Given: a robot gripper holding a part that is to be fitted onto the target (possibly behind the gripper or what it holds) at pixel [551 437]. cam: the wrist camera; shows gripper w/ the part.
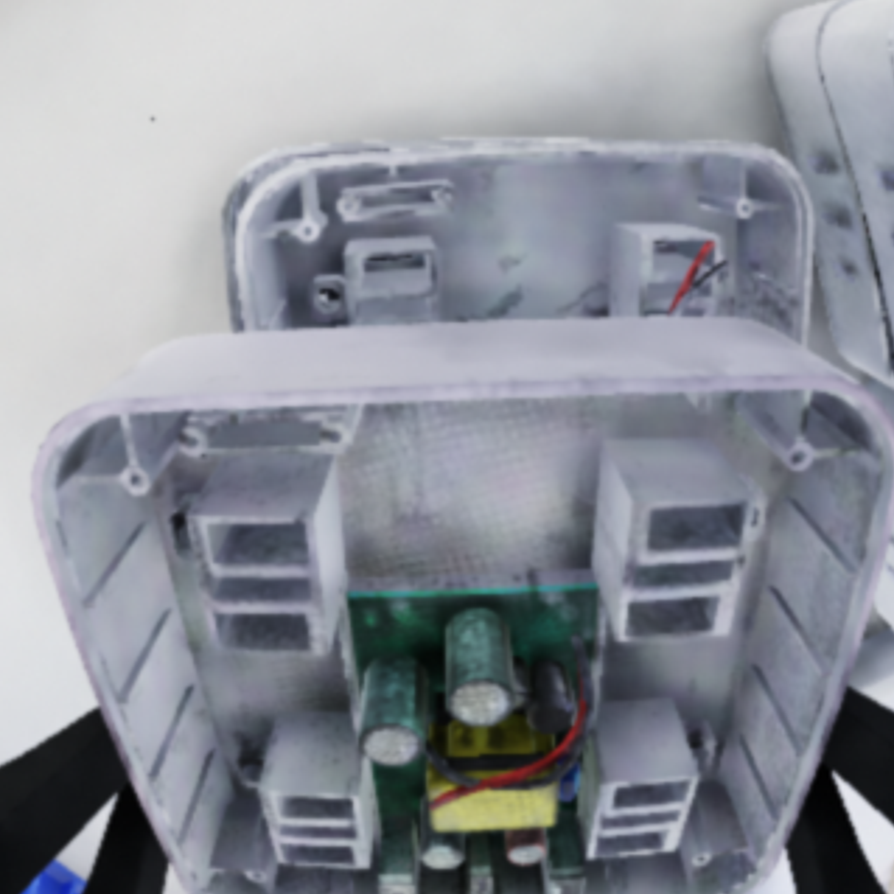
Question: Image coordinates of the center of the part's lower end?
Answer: (472, 637)
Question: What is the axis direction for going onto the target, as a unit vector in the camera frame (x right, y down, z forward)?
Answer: [-0.09, -0.37, 0.93]
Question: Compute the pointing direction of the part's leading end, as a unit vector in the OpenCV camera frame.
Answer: [-0.01, -0.37, 0.93]
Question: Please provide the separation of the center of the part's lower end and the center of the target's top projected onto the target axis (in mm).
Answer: 24
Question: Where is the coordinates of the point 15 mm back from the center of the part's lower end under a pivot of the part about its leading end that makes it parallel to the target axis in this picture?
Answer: (485, 707)
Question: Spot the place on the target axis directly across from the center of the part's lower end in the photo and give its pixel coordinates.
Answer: (588, 505)
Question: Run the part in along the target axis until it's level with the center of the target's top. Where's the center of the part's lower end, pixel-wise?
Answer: (456, 554)
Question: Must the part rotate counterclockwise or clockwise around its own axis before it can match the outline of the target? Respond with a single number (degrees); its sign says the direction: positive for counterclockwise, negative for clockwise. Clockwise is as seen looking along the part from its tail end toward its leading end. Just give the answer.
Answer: 1
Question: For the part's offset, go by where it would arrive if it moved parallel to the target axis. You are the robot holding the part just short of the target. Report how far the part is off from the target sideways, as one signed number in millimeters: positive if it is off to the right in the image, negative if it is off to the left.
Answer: -21 mm
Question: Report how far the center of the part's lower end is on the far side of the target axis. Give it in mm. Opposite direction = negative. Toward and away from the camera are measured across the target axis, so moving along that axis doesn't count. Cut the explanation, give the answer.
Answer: 15
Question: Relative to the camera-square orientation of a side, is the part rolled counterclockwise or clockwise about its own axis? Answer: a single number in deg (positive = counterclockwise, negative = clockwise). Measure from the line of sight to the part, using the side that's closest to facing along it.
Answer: -1
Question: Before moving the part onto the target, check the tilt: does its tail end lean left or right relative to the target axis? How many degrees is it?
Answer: 5° left
